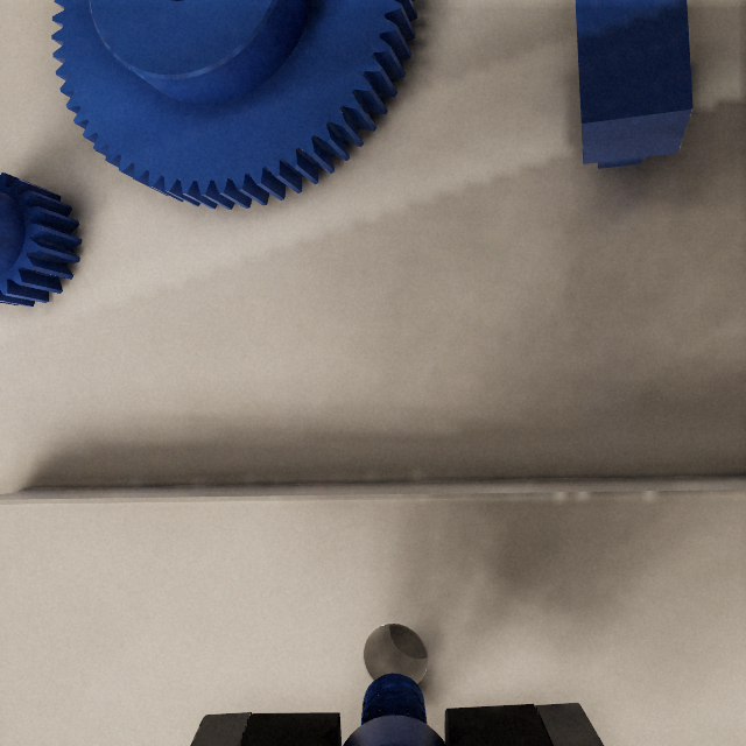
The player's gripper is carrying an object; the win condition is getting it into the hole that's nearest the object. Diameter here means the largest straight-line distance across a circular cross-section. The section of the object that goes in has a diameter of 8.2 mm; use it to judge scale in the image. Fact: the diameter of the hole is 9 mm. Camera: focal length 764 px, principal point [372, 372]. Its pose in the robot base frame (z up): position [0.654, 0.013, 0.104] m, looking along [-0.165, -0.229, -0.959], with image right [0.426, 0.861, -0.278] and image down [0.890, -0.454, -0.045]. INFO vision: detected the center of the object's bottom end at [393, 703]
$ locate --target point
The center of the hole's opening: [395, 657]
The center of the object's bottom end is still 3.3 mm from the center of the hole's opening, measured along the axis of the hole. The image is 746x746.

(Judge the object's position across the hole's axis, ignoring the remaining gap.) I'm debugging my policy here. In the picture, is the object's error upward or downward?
Downward
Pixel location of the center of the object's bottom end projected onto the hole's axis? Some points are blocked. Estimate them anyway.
[388, 665]
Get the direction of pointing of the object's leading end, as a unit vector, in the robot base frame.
[-0.11, -0.24, -0.97]
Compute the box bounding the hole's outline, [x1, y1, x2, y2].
[364, 624, 426, 690]
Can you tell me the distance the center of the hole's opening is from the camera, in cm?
11.3 cm
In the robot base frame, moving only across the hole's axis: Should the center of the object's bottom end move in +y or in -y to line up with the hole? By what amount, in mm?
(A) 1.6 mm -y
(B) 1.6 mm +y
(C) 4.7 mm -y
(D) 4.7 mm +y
B
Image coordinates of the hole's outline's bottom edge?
[395, 690]
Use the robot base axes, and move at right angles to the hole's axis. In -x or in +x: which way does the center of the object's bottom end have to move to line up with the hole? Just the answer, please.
-x
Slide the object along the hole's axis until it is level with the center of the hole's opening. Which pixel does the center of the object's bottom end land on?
[399, 694]
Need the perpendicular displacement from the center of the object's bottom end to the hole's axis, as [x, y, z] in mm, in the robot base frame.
[-4.7, 1.6, 0.0]
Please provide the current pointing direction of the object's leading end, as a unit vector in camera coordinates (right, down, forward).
[0.02, 0.06, 1.00]
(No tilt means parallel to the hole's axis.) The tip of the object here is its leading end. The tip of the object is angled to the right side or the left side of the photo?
It is angled to the left side.
